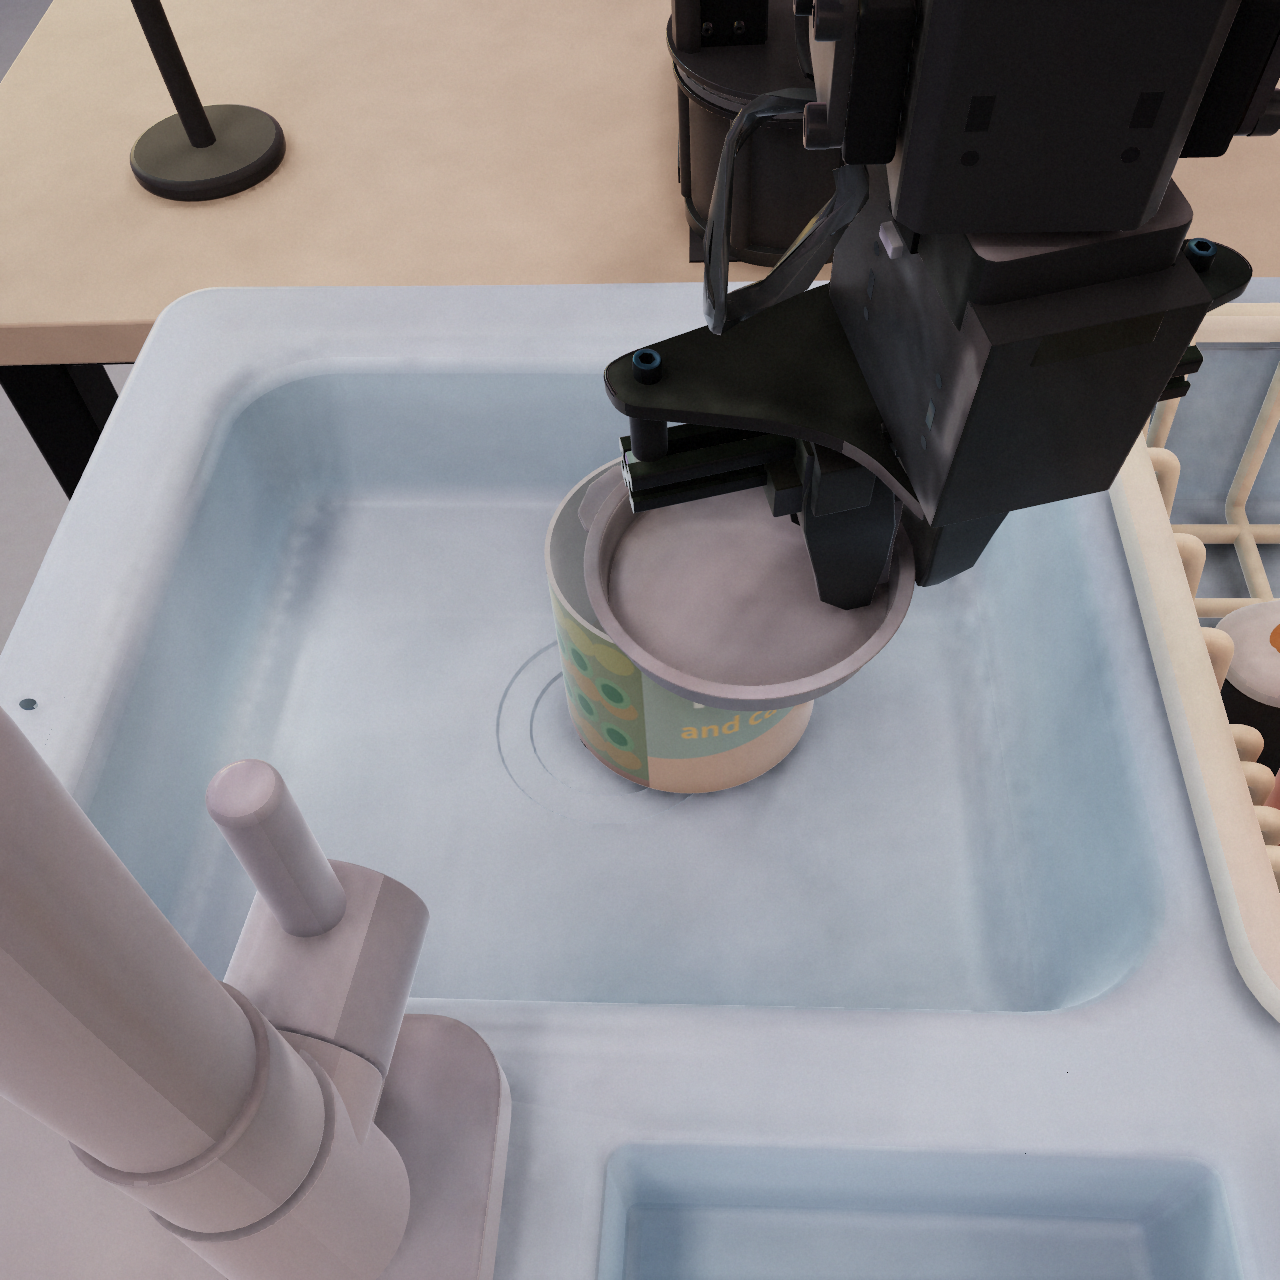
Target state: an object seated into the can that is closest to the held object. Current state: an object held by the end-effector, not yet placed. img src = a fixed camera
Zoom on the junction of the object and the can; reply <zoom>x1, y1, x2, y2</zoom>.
<zoom>350, 260, 970, 880</zoom>
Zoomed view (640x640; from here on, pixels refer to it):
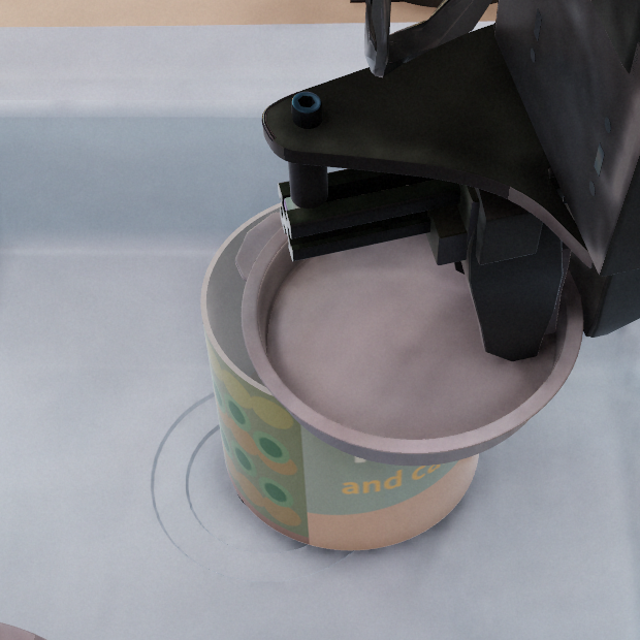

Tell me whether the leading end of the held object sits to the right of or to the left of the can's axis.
right

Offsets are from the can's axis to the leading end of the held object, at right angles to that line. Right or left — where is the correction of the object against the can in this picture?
Left

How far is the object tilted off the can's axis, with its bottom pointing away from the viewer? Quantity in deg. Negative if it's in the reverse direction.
4

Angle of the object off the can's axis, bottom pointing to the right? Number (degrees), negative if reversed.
0

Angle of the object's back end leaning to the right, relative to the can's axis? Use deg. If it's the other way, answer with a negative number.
0

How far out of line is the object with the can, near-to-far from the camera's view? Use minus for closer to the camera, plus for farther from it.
-15.9 mm

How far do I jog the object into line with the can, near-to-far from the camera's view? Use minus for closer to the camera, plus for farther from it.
+15.9 mm
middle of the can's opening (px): [348, 292]
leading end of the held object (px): [409, 339]
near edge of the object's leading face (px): [410, 466]
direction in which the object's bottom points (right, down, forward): [0.04, 0.55, 0.83]
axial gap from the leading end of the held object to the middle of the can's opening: 3.6 mm
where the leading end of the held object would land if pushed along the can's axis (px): [409, 350]
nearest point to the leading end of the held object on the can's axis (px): [348, 280]
